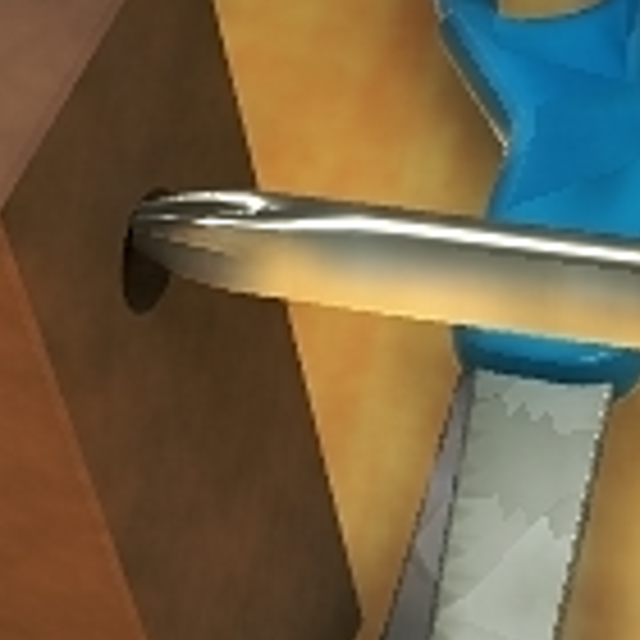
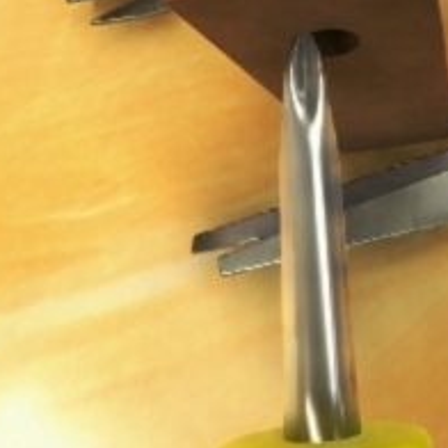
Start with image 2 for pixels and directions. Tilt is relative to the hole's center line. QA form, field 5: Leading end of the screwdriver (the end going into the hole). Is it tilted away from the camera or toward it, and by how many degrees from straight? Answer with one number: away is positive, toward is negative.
4.1°
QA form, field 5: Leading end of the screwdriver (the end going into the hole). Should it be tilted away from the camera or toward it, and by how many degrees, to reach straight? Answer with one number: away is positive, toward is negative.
-4.1°
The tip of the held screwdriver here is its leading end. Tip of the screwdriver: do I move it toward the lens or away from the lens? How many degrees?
Toward the lens, 4.1°
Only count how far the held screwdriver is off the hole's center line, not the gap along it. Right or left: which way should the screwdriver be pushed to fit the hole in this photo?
It should be pushed to the right.
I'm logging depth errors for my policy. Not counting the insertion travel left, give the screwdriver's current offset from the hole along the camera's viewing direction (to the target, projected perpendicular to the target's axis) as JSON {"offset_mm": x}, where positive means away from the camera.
{"offset_mm": -3.9}
